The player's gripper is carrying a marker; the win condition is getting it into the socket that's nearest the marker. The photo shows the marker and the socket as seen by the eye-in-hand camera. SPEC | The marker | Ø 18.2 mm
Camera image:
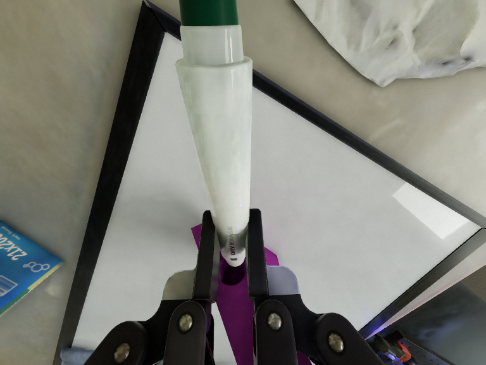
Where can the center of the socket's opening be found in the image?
(231, 269)
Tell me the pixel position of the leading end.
(235, 257)
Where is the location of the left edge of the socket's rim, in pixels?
(217, 273)
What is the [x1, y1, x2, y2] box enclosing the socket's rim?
[217, 254, 245, 285]
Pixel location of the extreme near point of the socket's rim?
(234, 284)
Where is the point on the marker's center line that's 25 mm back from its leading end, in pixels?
(233, 240)
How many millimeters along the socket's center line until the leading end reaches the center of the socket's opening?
1.6 mm
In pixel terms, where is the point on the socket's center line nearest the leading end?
(231, 268)
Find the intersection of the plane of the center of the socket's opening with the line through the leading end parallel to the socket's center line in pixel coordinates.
(235, 257)
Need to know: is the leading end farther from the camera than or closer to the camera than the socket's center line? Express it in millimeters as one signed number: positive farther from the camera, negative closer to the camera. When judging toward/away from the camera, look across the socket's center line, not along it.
+6.4
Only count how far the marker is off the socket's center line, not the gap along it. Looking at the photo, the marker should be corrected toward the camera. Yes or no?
Yes
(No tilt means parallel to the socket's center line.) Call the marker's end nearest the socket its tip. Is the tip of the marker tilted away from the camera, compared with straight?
No
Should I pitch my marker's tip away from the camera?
Yes.
